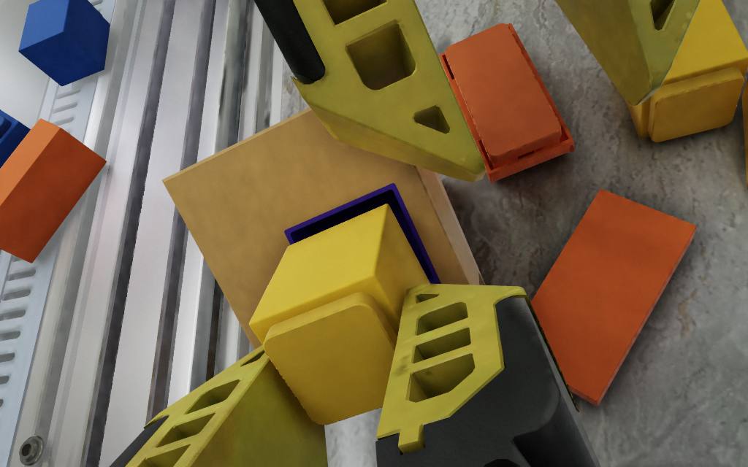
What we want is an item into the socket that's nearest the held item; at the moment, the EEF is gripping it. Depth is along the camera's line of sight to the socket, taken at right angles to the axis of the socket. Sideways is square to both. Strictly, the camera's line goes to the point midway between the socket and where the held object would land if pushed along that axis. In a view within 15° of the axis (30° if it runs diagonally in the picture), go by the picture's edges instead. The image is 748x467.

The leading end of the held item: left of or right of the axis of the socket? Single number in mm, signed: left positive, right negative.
-1
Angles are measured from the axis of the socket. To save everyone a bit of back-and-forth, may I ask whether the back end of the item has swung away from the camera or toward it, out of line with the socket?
Away
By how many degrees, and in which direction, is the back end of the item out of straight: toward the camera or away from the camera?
7°, away from the camera
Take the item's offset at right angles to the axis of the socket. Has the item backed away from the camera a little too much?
Yes
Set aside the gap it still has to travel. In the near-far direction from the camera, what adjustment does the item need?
Move it nearer the camera.
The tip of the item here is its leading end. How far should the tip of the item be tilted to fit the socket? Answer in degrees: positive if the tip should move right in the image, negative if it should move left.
+6°
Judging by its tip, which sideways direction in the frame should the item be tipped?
Right
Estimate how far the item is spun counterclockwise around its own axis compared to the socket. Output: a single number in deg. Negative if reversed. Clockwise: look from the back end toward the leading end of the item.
0
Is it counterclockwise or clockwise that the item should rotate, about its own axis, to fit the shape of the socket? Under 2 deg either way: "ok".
ok
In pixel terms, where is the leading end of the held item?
(362, 271)
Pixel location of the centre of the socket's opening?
(364, 262)
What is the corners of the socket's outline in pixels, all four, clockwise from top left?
(289, 233), (392, 188), (439, 292), (338, 330)
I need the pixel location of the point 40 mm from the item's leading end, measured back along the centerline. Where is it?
(342, 359)
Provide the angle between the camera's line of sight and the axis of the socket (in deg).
21 deg
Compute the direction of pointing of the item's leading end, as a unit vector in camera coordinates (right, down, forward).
[0.10, -0.43, 0.90]
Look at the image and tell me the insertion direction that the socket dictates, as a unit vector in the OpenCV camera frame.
[0.15, -0.28, 0.95]
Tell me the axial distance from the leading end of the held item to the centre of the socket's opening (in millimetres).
3 mm
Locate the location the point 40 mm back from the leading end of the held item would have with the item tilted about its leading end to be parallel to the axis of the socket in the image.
(332, 333)
